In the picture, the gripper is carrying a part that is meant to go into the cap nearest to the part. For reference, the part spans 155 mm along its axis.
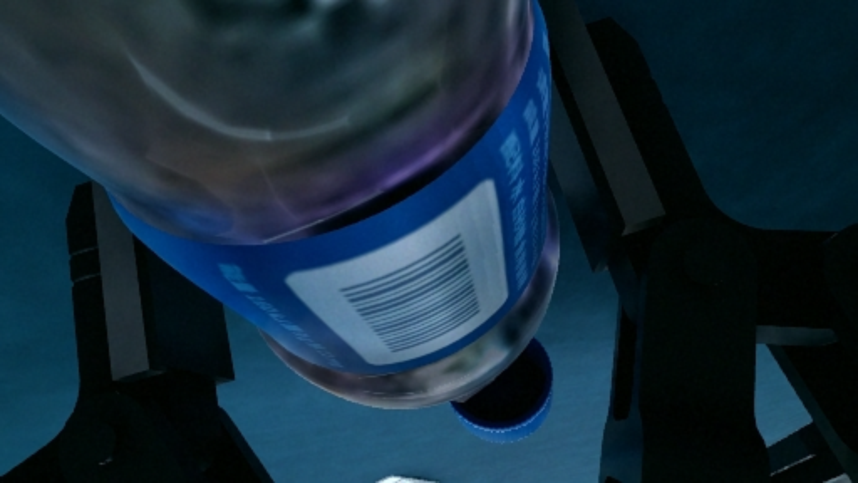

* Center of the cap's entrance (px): (496, 373)
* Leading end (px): (453, 354)
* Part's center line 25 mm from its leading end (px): (434, 316)
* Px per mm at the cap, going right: 3.6
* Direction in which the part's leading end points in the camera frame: [0.20, 0.50, 0.84]
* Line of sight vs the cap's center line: 21 degrees
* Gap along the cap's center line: 17 mm
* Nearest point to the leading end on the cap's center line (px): (490, 351)
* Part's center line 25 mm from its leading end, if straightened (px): (436, 314)
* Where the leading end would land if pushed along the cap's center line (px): (462, 377)
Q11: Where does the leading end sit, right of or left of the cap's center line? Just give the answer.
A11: Left
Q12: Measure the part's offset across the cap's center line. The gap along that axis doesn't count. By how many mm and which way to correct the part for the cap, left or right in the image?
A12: 10 mm right
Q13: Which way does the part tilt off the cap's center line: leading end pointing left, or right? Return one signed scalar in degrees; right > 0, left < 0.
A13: 1
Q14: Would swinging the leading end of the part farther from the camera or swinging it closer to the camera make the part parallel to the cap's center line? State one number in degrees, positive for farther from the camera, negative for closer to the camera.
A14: -1
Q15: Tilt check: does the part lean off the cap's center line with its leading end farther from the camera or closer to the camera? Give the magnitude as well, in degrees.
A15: 1 degree farther
